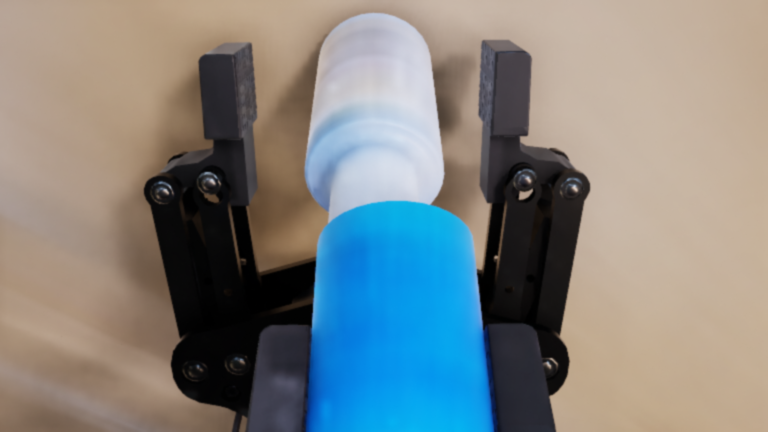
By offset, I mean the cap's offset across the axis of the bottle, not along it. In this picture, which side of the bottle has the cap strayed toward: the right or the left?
It has strayed toward the right.
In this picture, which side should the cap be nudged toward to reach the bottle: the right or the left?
It should be nudged toward the left.
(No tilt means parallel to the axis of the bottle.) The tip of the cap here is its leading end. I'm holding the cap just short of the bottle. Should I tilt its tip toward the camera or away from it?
Away from the camera.
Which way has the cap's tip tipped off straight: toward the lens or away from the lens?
Toward the lens, by 10.4°.
